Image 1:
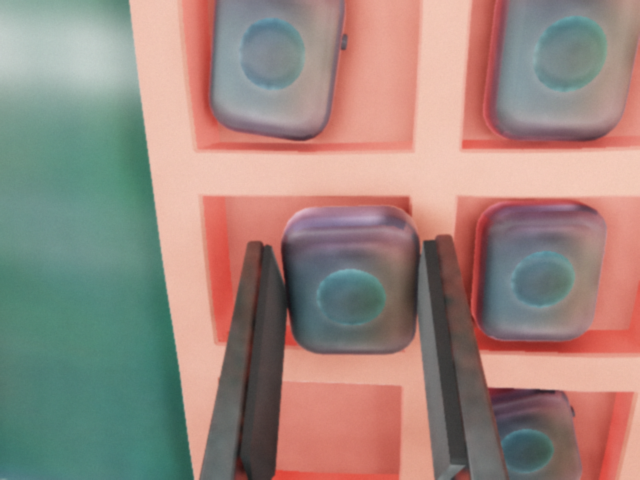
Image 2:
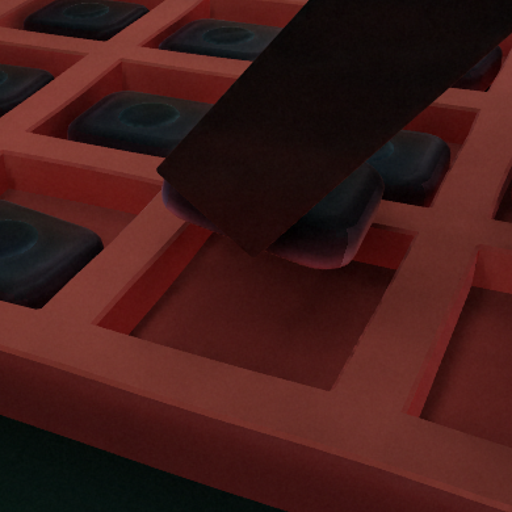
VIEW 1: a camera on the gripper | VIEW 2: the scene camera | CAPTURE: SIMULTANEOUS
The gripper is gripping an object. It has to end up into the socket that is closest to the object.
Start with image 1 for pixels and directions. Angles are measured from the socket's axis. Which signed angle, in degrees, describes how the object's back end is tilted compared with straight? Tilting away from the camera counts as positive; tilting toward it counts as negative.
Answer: +11°
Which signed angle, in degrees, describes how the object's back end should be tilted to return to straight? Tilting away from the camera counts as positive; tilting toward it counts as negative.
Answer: -11°
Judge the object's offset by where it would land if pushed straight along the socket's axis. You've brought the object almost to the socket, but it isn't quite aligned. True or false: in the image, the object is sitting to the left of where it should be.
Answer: False
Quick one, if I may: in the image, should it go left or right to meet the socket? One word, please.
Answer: left
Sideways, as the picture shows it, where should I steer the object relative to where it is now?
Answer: Further left
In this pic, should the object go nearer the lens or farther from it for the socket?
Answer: Farther
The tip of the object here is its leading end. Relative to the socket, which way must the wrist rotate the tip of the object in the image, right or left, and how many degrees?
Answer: Right, 2 degrees
